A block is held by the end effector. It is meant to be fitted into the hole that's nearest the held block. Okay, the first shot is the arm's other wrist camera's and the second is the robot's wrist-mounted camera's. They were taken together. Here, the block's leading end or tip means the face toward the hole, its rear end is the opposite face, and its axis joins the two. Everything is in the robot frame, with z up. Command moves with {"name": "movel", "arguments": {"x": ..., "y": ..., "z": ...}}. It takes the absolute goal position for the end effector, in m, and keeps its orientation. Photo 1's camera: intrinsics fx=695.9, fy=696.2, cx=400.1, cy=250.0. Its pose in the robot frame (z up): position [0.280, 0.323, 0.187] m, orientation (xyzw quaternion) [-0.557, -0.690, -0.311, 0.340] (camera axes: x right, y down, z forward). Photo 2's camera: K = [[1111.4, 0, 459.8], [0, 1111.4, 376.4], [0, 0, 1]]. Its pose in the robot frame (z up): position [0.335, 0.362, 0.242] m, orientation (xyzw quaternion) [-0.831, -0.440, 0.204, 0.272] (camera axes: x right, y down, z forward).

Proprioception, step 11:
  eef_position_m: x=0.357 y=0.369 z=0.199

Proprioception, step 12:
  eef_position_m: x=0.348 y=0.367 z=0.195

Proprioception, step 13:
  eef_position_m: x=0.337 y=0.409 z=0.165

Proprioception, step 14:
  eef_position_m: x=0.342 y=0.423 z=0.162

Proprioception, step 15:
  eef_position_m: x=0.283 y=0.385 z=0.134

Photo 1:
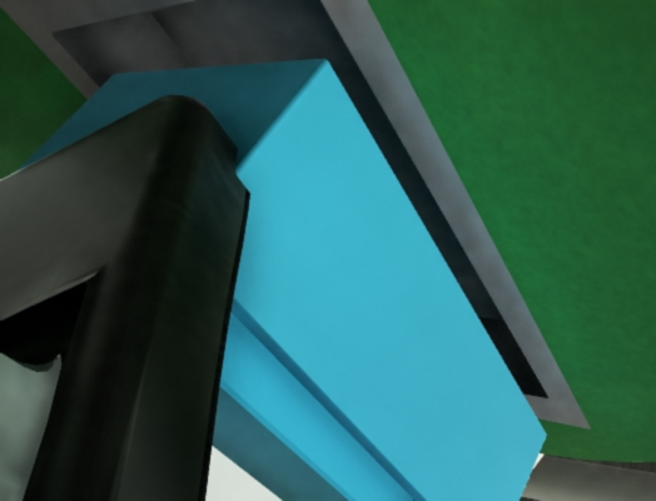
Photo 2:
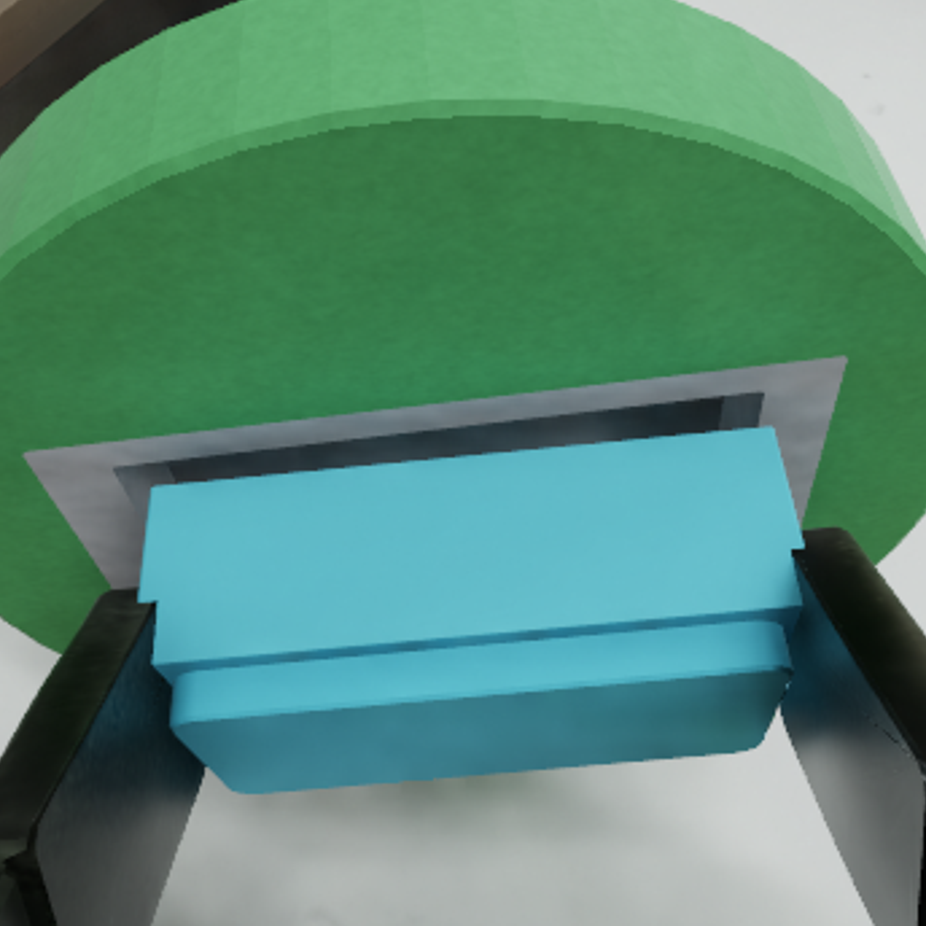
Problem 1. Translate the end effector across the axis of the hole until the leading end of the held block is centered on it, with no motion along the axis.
{"name": "movel", "arguments": {"x": 0.282, "y": 0.383, "z": 0.130}}
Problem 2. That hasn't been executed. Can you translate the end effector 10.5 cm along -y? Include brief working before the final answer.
Now at x=0.283 y=0.385 z=0.134
Move by x=0.000 y=-0.105 z=0.000
x: 0.283 + 0.000 = 0.283
y: 0.385 - 0.105 = 0.280
z: 0.134 + 0.000 = 0.134
Answer: {"name": "movel", "arguments": {"x": 0.283, "y": 0.280, "z": 0.134}}
